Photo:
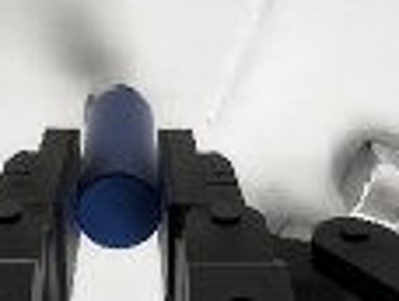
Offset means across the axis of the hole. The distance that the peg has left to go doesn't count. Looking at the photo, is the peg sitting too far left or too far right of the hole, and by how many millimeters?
Too far right, 1.4 mm

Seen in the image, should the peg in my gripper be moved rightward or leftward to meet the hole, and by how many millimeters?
Leftward, 1.4 mm

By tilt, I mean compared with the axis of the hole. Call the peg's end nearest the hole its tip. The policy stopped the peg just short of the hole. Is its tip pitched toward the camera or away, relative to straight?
Its tip is pitched away from the camera.

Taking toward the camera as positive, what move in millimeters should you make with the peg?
-4.4 mm
